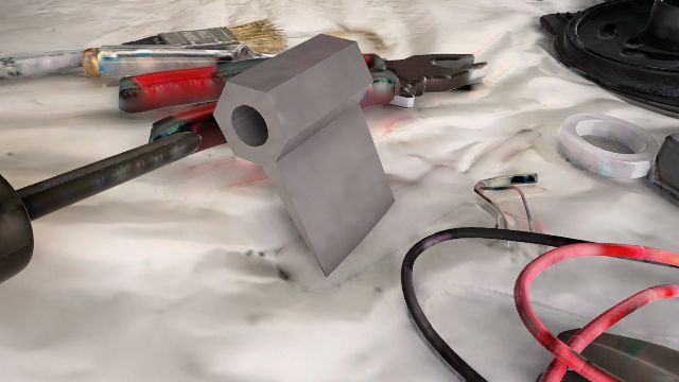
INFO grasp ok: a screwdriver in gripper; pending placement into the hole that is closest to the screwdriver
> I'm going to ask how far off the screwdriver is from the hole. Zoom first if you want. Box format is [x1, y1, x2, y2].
[70, 30, 300, 260]
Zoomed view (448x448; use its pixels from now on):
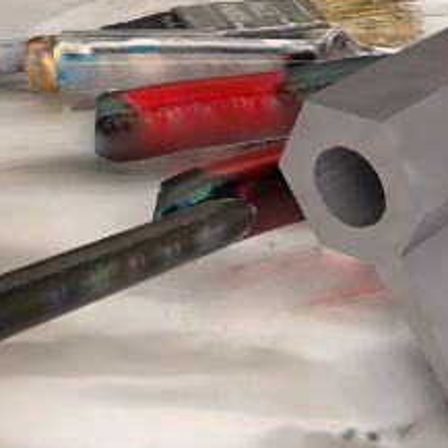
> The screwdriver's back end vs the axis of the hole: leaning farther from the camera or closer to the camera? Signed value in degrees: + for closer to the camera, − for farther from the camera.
9
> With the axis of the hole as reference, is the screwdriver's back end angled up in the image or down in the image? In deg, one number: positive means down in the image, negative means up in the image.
-6
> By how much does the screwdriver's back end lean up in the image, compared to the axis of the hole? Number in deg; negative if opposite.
6
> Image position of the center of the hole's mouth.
(349, 188)
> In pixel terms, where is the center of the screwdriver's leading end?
(252, 211)
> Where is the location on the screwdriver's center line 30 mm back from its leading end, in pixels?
(53, 287)
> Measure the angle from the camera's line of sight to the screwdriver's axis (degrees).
45 degrees
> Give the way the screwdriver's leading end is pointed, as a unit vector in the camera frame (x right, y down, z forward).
[0.47, -0.34, 0.82]
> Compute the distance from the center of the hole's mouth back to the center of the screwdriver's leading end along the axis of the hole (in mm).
15.9 mm
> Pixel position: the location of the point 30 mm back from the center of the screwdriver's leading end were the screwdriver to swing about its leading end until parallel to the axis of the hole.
(51, 327)
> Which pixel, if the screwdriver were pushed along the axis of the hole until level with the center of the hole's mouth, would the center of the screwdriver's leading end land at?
(335, 163)
